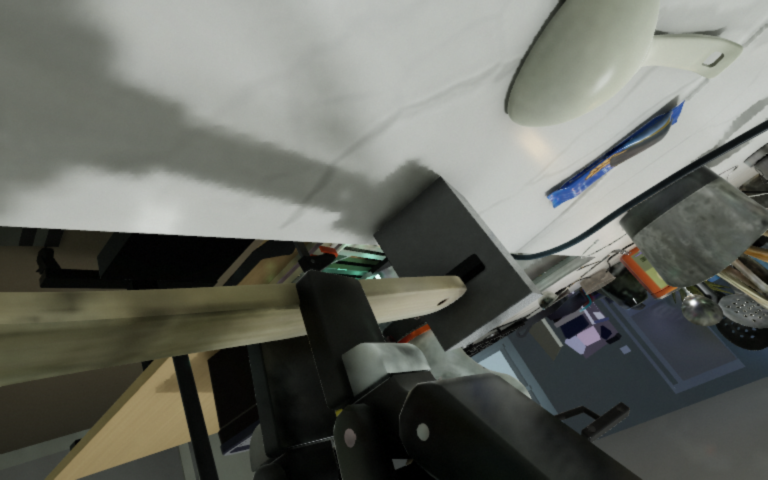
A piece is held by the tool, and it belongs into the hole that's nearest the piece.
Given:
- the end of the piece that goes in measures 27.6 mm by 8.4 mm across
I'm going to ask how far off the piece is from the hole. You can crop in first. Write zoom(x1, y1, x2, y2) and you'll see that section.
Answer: zoom(360, 180, 520, 340)
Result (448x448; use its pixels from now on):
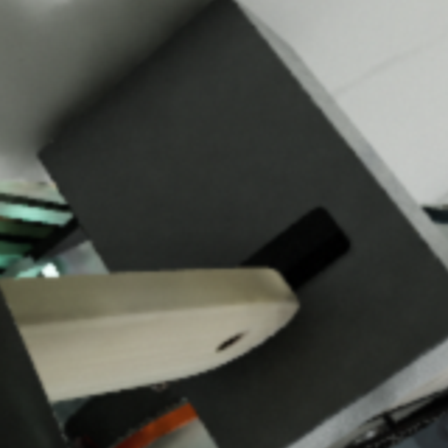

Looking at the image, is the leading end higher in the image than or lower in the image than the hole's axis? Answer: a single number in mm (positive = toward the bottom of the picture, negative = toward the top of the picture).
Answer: 11

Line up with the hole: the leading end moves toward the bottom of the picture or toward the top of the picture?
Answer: Up

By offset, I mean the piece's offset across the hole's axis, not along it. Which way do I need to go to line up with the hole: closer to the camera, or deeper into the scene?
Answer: Closer to the camera.

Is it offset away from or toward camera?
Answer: Away

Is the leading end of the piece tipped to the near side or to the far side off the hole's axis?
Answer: Near side

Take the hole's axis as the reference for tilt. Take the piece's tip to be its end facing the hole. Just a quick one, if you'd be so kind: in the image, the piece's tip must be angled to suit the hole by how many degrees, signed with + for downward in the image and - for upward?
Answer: +4.5°

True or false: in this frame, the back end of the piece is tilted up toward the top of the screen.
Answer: False

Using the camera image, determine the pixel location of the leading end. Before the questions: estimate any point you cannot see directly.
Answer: (261, 319)

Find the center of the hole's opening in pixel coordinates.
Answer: (278, 268)

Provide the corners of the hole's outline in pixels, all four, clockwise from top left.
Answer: (207, 288), (320, 202), (354, 246), (237, 333)

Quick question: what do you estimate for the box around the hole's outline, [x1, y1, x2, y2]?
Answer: [207, 202, 354, 333]

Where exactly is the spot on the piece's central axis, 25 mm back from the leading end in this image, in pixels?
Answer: (207, 324)

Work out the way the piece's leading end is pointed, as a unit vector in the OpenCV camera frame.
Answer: [0.56, 0.09, 0.82]

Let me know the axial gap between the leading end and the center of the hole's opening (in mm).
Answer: 2

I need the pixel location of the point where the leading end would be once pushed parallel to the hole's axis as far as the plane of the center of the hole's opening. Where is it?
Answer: (265, 320)

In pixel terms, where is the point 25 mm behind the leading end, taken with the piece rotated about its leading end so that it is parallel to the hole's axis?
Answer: (218, 315)
